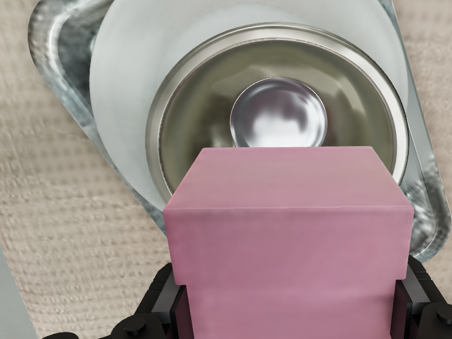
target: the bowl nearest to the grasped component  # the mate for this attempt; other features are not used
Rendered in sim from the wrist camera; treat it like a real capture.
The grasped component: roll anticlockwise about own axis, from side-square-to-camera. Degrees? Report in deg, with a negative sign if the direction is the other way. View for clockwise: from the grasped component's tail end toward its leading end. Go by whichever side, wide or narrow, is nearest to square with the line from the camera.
0
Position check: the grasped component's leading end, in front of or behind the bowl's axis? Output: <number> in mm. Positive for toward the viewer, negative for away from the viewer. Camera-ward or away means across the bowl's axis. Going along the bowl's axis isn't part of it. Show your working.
Leading end at (289, 219), bowl at (278, 163)
Gap along the axis ≈ 33.7 mm
Pushed straight in, it lands at (288, 182)
Its miss has a component of 19.4 px away from the viewer
Scale that way ≈ 1.66 px/mm
Offset = 19.4 / 1.66 = 11.7 mm
=> -11.7
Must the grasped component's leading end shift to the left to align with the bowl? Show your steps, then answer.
Leading end at (289, 219), bowl at (278, 163)
Gap along the axis ≈ 33.7 mm
Pushed straight in, it lands at (288, 182)
Its miss has a component of 9.6 px to the right
Scale that way ≈ 1.89 px/mm
Offset = 9.6 / 1.89 = 5.1 mm
=> Yes
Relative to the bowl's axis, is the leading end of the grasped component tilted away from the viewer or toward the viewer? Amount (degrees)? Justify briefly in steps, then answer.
If it were straight, the grasped component would be seen about 35° from end-on
It's seen about 30° from end-on
Its tail end leans 35 - 30 = 5° toward the viewer, so its leading end points away from the viewer
=> 5° away
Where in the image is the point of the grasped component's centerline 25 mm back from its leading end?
(290, 250)
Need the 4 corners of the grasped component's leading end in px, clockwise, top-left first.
(201, 147), (372, 141), (364, 280), (219, 285)
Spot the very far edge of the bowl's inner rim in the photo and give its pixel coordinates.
(280, 255)
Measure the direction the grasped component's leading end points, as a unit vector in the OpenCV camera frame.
[-0.02, -0.38, 0.92]
